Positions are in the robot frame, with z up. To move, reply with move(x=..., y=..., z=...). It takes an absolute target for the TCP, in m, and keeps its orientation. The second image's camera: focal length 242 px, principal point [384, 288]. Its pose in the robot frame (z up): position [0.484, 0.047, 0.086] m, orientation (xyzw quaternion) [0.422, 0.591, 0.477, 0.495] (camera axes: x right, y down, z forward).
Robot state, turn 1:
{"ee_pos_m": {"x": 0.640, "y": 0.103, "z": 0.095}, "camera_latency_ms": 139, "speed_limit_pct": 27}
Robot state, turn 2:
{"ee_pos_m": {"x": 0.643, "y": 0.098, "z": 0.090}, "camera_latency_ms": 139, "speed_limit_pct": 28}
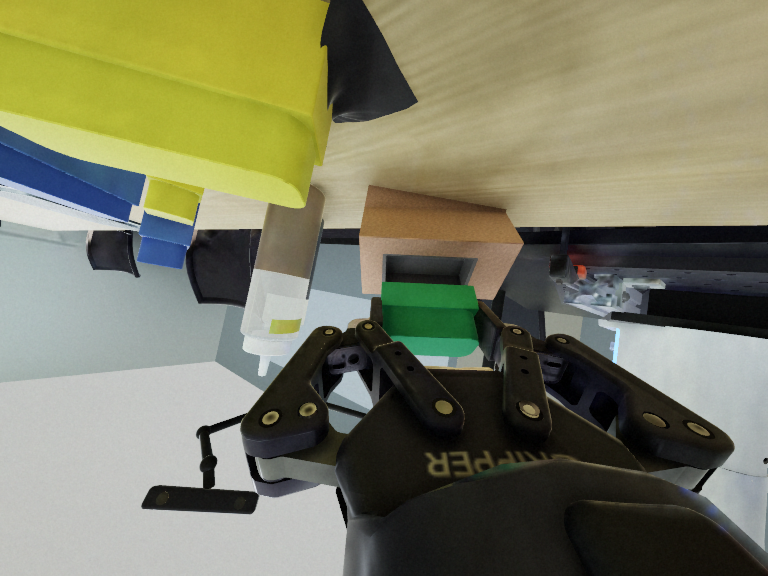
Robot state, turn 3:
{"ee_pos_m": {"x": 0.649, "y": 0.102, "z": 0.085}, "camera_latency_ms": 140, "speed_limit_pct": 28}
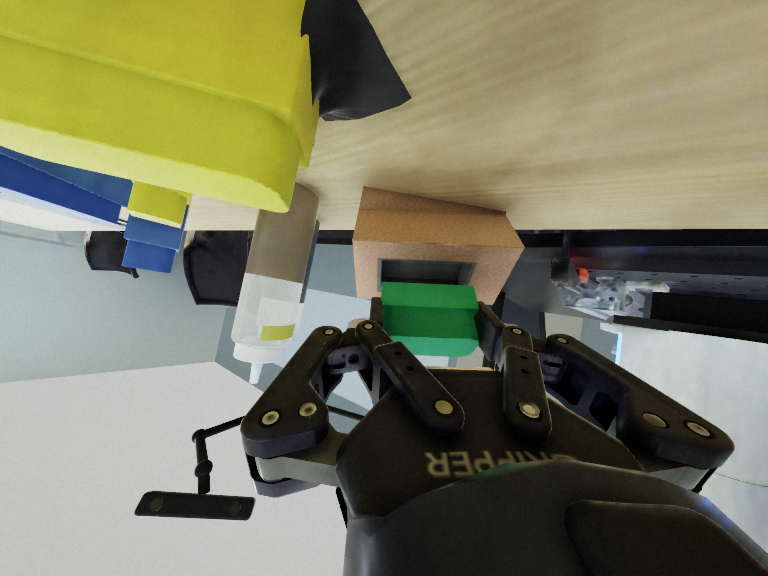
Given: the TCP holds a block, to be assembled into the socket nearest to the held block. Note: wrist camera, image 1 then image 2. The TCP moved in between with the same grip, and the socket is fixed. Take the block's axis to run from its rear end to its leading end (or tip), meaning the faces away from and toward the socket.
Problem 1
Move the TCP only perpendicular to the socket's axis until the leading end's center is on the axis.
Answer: move(x=0.646, y=0.101, z=0.082)
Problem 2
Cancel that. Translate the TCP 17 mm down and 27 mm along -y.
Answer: move(x=0.649, y=0.075, z=0.068)
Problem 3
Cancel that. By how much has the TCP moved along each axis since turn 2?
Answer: {"x": 0.006, "y": 0.004, "z": -0.005}
